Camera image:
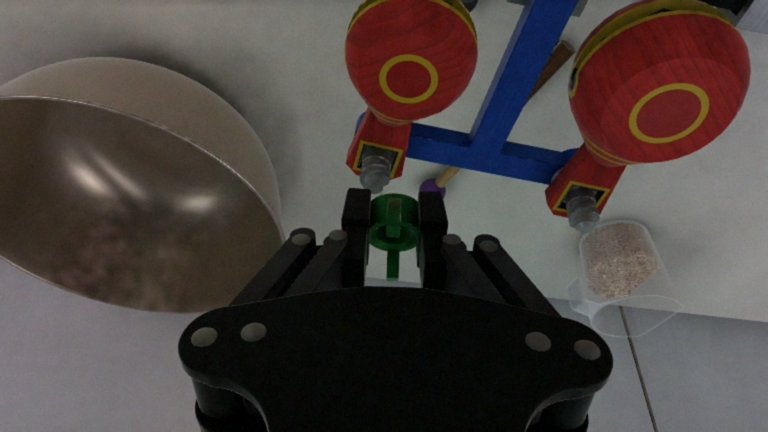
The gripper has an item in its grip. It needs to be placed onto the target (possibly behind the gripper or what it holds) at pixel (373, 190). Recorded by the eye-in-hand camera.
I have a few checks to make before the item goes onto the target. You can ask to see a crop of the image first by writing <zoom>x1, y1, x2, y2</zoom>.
<zoom>340, 100, 500, 260</zoom>
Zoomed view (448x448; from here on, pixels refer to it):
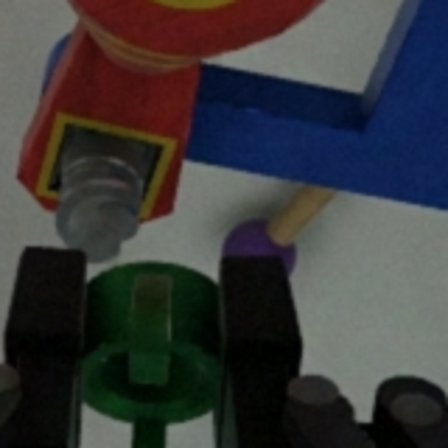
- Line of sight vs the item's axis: 53.4 deg
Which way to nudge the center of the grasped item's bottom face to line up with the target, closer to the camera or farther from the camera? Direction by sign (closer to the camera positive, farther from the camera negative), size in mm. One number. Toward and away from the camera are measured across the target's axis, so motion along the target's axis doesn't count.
-6.4
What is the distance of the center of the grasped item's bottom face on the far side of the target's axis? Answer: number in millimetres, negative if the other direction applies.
-6.4
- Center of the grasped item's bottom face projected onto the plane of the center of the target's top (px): [157, 221]
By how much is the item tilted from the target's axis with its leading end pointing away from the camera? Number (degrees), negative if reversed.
-3.8
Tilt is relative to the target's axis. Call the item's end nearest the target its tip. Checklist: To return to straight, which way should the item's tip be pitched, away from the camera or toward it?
The tip should be pitched 3.8° away from the camera.
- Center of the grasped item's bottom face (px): [153, 306]
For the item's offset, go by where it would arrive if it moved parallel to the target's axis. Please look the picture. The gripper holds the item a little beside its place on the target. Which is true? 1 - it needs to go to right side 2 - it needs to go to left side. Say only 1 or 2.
2
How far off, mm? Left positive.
-7.7 mm
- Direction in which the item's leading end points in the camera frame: [0.05, -0.81, 0.59]
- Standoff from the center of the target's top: 13.7 mm
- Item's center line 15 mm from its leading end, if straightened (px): [148, 409]
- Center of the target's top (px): [94, 252]
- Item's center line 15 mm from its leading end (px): [148, 414]
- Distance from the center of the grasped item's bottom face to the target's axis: 10.0 mm
